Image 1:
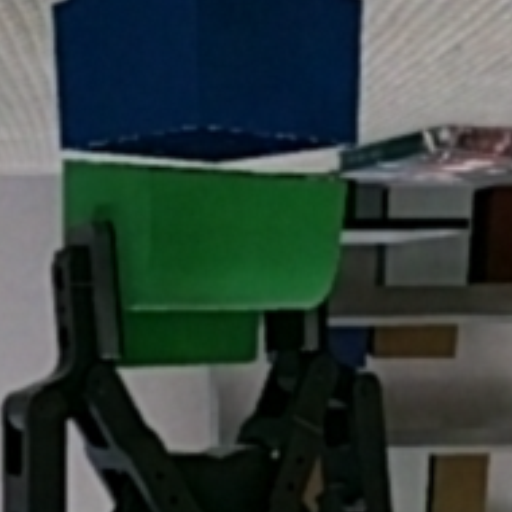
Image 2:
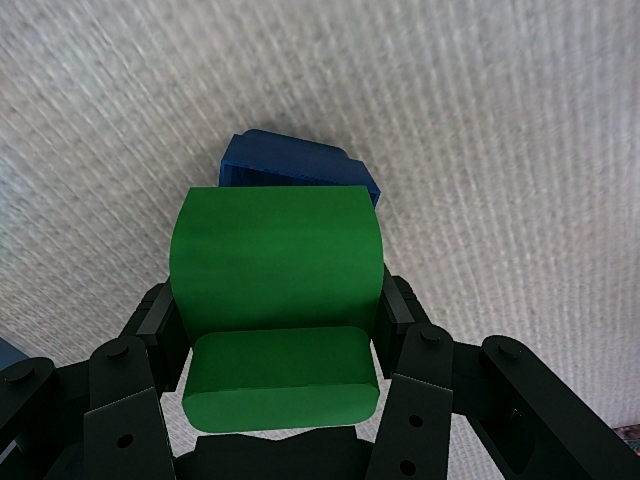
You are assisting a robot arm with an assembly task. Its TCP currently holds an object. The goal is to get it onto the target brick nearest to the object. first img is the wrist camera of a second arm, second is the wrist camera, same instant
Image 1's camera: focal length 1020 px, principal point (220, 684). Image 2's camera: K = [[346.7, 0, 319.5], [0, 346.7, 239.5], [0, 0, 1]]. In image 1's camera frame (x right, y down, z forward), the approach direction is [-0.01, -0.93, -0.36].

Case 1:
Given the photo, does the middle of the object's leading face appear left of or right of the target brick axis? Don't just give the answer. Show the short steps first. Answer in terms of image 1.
Leading end at (200, 169), target brick at (208, 147)
Gap along the axis ≈ 5.8 mm
Pushed straight on, it lands at (200, 147)
Its miss has a component of 7.6 px left
Scale that way ≈ 3.39 px/mm
Offset = 7.6 / 3.39 = 2.2 mm
So: left
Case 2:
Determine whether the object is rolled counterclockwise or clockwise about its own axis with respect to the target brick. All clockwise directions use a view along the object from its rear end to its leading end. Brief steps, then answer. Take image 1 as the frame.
Across its leading end, its midline runs from (103, 163) to (289, 174)
Matched to the target brick, that would run from (116, 164) to (275, 173)
So it's rolled about 13° counterclockwise
So: counterclockwise
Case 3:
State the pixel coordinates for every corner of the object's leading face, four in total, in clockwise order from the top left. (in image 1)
(61, 158), (238, 169), (348, 180), (152, 169)
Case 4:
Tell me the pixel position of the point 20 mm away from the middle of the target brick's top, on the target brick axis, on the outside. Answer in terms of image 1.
(209, 221)
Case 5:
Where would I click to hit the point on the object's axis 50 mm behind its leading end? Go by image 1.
(192, 344)
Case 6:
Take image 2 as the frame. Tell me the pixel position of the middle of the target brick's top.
(289, 244)
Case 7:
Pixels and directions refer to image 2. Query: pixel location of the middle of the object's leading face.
(283, 252)
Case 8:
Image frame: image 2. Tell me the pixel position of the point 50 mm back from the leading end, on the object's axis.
(281, 361)
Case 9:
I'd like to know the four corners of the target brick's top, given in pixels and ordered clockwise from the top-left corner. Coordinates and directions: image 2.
(221, 159), (381, 191), (339, 308), (207, 291)
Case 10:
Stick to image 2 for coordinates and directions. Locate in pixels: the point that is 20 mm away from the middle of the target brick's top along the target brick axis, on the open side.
(289, 272)
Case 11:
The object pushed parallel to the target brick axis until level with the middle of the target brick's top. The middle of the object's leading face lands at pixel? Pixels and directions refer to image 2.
(283, 245)
